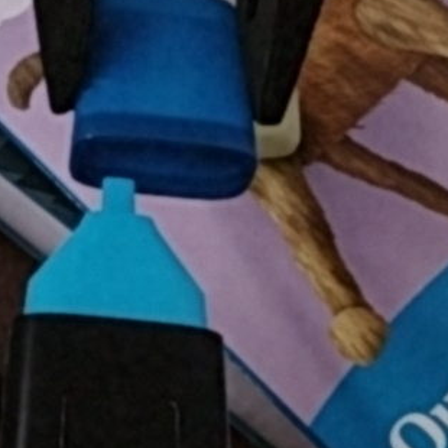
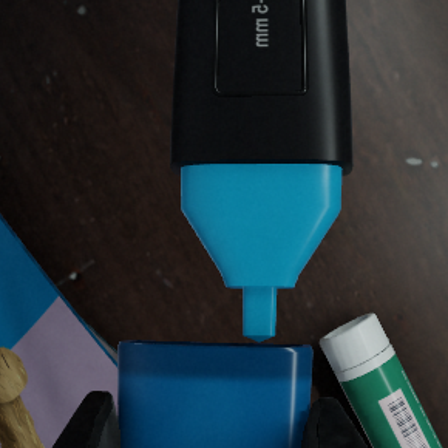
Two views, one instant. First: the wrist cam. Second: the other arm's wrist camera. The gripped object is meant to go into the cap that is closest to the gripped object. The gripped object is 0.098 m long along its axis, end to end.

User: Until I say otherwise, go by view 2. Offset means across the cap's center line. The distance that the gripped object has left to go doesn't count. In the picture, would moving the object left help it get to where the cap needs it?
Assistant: Yes

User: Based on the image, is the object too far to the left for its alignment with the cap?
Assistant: No

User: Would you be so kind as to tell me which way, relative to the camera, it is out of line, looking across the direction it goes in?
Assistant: Away from the camera

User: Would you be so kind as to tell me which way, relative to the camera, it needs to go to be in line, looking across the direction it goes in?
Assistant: Toward the camera
